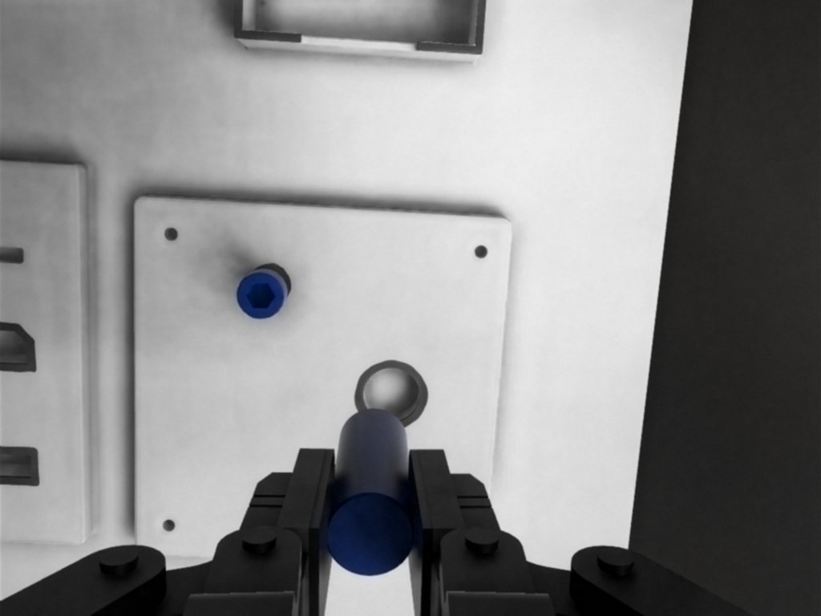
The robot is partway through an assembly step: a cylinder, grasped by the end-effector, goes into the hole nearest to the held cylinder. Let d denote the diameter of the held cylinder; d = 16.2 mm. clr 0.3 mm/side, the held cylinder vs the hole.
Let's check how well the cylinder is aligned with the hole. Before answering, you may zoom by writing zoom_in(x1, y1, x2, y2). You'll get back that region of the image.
zoom_in(210, 260, 520, 570)
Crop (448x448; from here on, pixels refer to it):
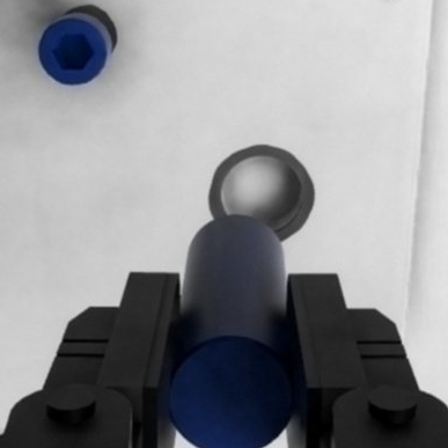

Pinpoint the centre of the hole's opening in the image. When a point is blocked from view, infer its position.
[261, 195]

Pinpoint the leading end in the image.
[235, 260]

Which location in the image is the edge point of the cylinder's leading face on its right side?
[284, 260]

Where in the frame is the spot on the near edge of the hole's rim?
[262, 155]

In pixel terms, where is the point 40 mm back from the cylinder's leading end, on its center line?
[232, 366]

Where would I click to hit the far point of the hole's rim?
[261, 234]

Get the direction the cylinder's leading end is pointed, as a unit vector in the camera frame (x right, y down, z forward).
[-0.03, -0.19, 0.98]

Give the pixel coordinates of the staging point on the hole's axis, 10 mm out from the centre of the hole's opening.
[262, 210]

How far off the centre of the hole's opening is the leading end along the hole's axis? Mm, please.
48.2 mm

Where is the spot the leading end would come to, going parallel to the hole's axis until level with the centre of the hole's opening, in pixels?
[239, 180]

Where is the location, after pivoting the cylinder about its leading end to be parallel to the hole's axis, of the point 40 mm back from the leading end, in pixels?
[230, 364]

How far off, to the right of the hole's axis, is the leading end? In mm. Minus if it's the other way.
-4.7

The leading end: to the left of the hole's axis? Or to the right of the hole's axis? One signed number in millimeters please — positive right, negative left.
-4.7

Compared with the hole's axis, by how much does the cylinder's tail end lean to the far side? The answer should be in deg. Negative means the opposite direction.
0

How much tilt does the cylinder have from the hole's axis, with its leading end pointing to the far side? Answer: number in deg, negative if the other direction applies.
0

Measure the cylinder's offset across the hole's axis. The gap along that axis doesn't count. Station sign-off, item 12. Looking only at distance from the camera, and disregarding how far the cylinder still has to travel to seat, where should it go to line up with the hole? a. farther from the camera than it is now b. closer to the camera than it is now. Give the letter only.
a

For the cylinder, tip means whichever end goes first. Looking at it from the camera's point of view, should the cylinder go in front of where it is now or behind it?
behind

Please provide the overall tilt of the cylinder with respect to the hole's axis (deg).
0°
